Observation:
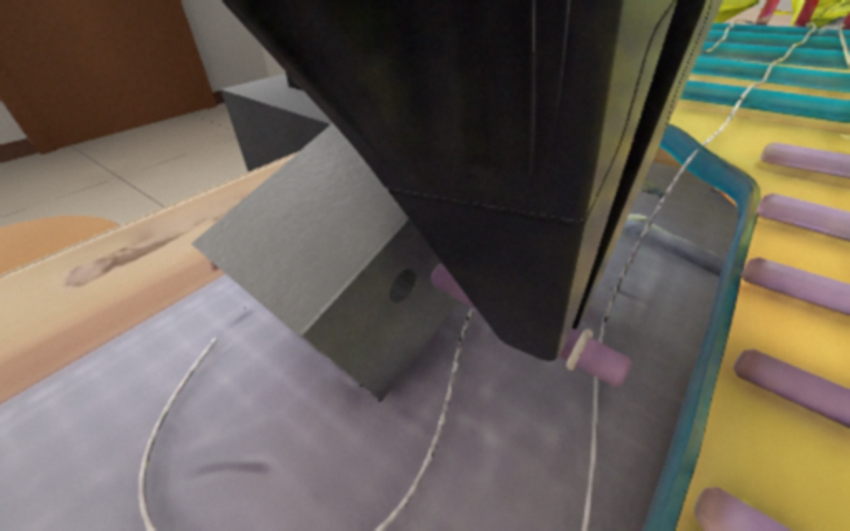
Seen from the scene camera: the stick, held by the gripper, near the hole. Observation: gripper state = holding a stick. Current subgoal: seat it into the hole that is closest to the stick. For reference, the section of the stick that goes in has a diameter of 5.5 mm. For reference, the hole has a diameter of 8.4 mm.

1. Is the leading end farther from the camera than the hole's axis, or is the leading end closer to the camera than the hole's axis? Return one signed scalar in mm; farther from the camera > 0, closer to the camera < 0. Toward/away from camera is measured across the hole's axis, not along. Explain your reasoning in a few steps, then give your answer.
Leading end at x=436, y=273, hole at x=403, y=285
Gap along the axis ≈ 4.1 mm
Pushed straight in, it lands at x=422, y=265
Its miss has a component of 6.4 px farther from the camera
Scale that way ≈ 2.25 px/mm
Offset = 6.4 / 2.25 = 2.8 mm
So: +2.8
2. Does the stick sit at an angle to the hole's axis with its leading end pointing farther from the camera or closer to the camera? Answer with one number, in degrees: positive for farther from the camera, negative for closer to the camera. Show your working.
If it were straight, the stick would be seen about 63° from end-on
It's seen about 63° from end-on
Its back end leans 63 - 63 = 0°
So: 0
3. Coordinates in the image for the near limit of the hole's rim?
x=393, y=281
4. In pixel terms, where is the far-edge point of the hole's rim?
x=411, y=290
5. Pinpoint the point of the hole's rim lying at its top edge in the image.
x=413, y=268
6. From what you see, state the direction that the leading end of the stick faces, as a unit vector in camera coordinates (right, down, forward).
[-0.77, -0.41, 0.49]
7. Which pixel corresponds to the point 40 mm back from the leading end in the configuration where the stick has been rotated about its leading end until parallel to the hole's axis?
x=625, y=377
